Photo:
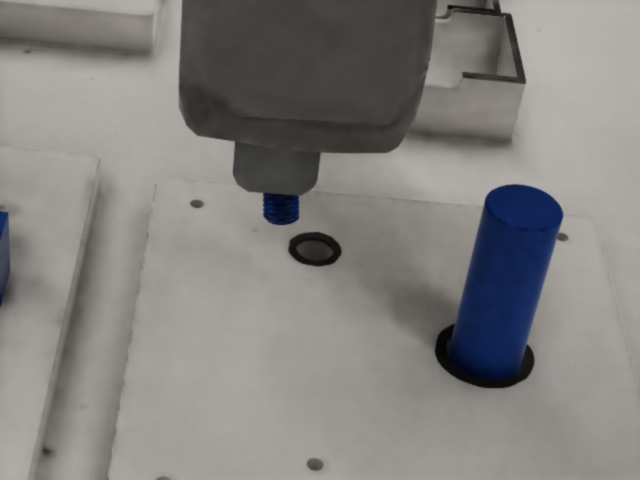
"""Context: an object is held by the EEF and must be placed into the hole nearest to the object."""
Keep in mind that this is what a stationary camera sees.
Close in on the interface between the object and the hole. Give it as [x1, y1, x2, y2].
[190, 140, 370, 320]
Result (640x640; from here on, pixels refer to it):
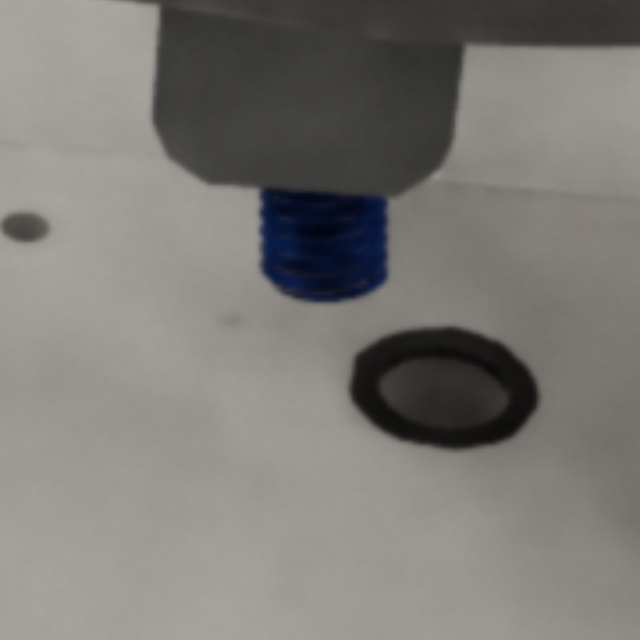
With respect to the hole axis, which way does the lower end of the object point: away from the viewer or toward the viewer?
toward
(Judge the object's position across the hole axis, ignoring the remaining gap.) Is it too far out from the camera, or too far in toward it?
Too far in toward the camera, 2.6 mm.
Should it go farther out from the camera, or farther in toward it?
Farther out from the camera, 2.6 mm.
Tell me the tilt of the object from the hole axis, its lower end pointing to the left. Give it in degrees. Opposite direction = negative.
-7.5
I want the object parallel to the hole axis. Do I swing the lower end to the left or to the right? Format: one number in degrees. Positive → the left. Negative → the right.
+7.5
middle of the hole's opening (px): [444, 387]
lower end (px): [324, 273]
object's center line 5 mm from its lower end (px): [322, 205]
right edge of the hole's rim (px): [510, 395]
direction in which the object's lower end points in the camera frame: [0.01, 0.87, 0.50]
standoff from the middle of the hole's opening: 10.1 mm
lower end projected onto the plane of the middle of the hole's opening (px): [310, 394]
